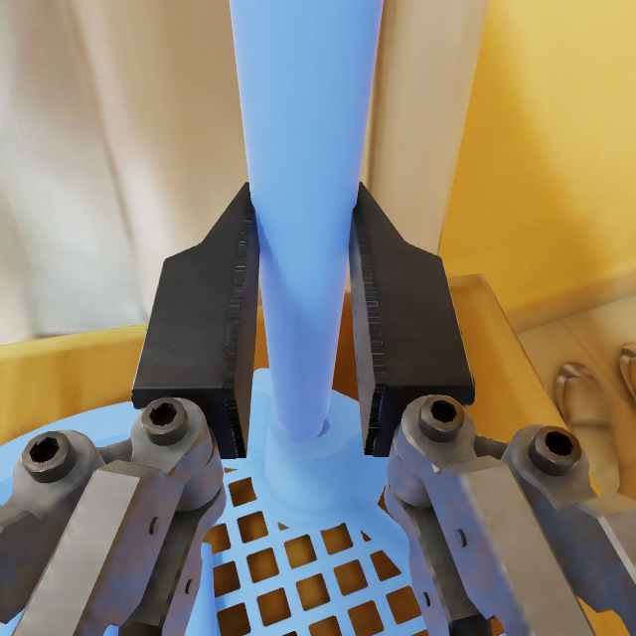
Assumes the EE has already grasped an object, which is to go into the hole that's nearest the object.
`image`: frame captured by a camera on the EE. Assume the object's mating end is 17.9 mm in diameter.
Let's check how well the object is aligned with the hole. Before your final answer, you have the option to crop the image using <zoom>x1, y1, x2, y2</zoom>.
<zoom>160, 290, 380, 510</zoom>
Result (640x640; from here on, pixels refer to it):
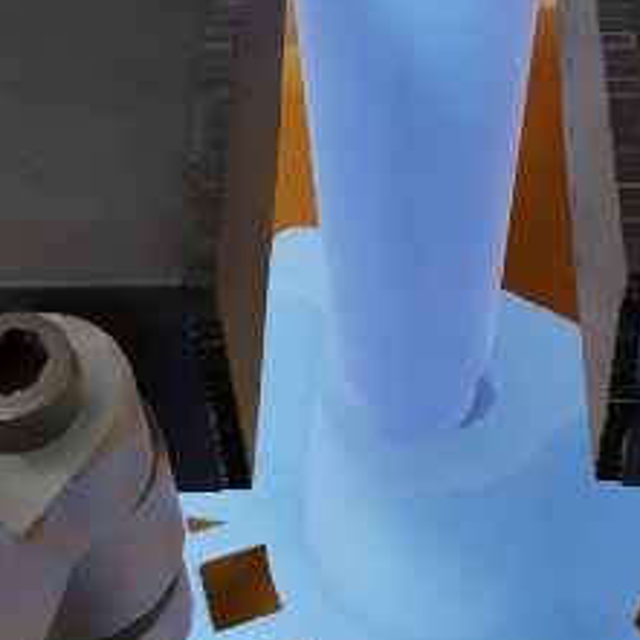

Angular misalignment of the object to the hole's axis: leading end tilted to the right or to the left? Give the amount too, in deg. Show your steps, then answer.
Leading end at (412, 386)
50 mm back along its center line: (413, 238)
If it were straight, that would be at (404, 188)
The difference has a component of 8.6 px to the right
At about 8.63 px/mm, that's 8.6 / 8.63 = 1.0 mm
Its tail end leans asin(1.0 / 50) = 1° that way, so its leading end points to the left
Answer: Left, 1°

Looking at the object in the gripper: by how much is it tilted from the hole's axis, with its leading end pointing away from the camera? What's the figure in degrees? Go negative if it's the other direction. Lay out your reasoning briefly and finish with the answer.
If it were straight, the object would be seen about 27° from end-on
It's seen about 19° from end-on
Its tail end leans 27 - 19 = 8° nearer to the camera, so its leading end points further from the camera
Answer: 8

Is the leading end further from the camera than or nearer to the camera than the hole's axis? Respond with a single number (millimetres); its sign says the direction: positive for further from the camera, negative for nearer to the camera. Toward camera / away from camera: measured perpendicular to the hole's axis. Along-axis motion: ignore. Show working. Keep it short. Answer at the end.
Leading end at (412, 386), hole at (441, 375)
Gap along the axis ≈ 21.5 mm
Pushed straight in, it lands at (414, 451)
Its miss has a component of 74.6 px nearer to the camera
Scale that way ≈ 5.9 px/mm
Offset = 74.6 / 5.9 = 12.6 mm
Answer: -12.6
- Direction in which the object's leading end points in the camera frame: [-0.03, 0.51, 0.86]
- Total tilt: 8°
